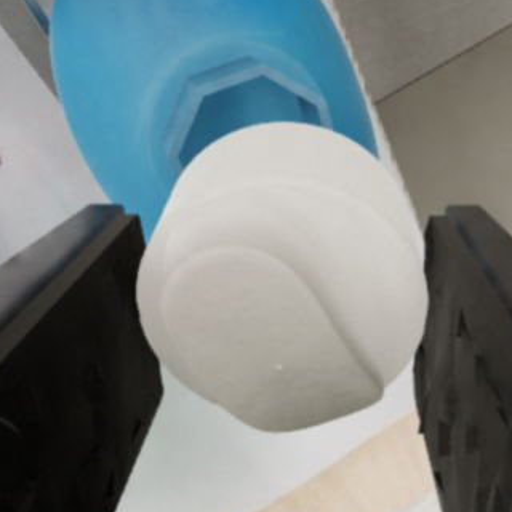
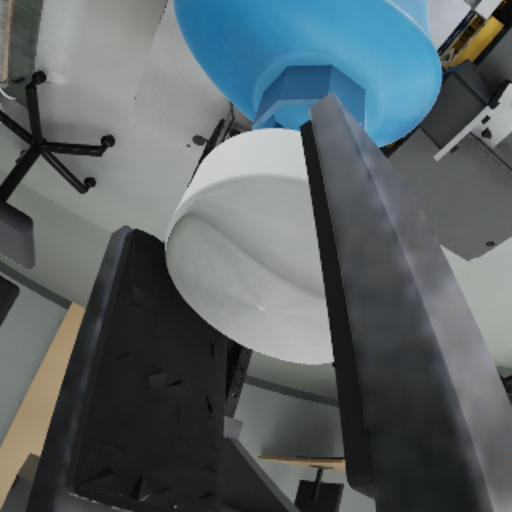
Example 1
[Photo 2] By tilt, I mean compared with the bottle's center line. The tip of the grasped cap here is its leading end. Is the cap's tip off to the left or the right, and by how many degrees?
The left, 4.1°
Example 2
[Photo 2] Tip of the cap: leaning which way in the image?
Left
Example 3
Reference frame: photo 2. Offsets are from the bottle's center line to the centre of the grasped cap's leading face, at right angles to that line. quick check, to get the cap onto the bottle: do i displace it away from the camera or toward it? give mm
away from the camera, 5 mm
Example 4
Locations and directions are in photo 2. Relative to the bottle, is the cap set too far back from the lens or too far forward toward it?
Too far forward toward the lens, 5 mm.
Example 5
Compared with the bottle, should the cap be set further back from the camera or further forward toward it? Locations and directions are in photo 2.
Further back
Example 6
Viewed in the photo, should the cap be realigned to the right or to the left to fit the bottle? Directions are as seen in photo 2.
Right
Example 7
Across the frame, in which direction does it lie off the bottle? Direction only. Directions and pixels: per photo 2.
left
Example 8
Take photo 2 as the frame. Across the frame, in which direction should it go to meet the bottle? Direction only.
right
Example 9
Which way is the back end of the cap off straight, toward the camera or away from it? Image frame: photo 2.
Toward the camera, by 18.3°.
